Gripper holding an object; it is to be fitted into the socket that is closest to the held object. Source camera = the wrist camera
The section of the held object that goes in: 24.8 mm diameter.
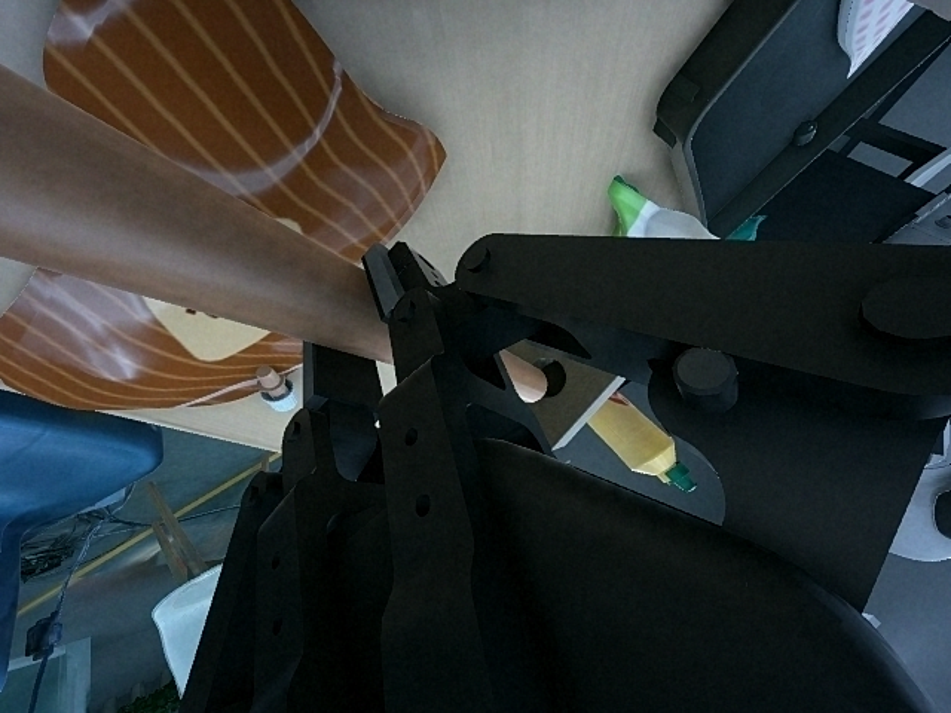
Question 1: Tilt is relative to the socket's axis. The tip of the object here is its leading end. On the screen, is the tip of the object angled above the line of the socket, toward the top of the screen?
No
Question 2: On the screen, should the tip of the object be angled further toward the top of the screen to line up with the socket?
Yes
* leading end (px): (530, 384)
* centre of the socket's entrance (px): (546, 377)
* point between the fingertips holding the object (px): (368, 309)
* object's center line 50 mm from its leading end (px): (497, 371)
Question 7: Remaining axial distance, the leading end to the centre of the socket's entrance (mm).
Can't tell exactly at this size: roughly 9 to 35 mm. A closer look would help.
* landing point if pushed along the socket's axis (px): (542, 386)
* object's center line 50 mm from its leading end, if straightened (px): (497, 379)
